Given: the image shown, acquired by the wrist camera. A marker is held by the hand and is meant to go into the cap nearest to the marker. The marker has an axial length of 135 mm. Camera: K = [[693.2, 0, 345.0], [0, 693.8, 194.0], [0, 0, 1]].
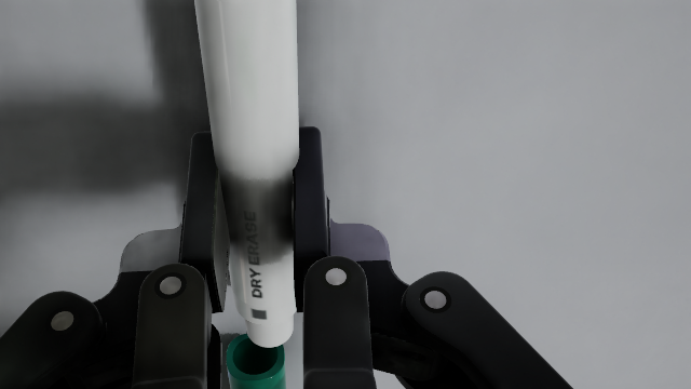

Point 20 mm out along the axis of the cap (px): (251, 316)
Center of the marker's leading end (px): (270, 329)
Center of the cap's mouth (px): (255, 355)
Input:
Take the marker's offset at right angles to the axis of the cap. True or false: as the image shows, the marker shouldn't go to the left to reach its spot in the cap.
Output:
False
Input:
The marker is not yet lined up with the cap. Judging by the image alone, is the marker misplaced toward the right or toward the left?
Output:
Toward the right
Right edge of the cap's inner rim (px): (278, 352)
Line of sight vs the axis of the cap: 34°
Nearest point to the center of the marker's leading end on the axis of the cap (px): (250, 309)
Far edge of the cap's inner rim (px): (253, 336)
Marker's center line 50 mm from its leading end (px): (260, 201)
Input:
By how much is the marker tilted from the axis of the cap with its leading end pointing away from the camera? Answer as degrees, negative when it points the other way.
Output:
0
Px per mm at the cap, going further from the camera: 2.7
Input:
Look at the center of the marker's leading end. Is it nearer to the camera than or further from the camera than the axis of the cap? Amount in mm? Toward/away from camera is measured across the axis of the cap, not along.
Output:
Nearer, 8.1 mm
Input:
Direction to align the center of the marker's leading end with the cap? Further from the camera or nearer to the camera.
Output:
Further
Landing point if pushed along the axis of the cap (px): (273, 375)
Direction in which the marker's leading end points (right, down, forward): [-0.03, 0.73, 0.68]
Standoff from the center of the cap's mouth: 23.4 mm
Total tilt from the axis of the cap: 0°
